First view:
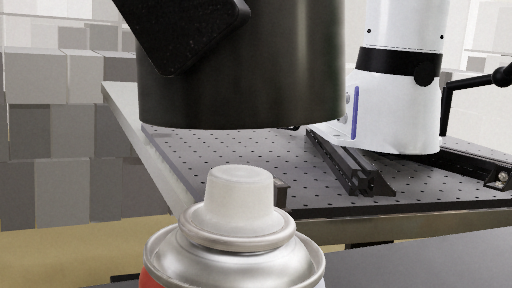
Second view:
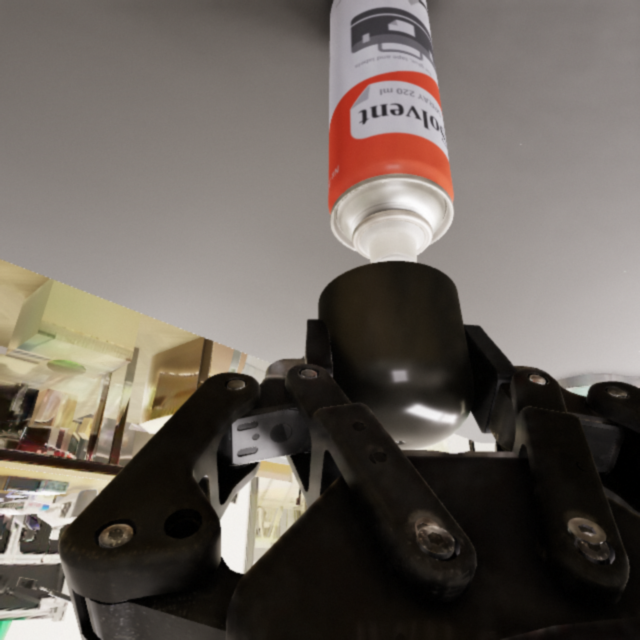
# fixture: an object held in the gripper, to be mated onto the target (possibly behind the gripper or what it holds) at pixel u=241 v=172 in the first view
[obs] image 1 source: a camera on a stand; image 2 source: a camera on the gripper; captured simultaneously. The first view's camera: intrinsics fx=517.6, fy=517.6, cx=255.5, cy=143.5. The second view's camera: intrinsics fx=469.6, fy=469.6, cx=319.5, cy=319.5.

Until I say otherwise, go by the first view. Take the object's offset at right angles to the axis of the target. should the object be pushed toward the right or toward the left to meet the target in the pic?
toward the right

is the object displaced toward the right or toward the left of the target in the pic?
toward the left

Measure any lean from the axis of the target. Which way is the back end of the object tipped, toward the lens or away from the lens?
Away from the lens

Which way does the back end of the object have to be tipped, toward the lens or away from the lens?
Toward the lens

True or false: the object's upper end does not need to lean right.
false

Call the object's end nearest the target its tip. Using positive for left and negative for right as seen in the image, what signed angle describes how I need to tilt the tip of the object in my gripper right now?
6°

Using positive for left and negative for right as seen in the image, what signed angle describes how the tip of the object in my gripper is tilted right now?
-6°

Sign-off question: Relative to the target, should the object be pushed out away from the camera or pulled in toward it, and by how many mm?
Out away from the camera, 3.4 mm

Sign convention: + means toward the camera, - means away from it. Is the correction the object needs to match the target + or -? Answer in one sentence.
The correction is -.
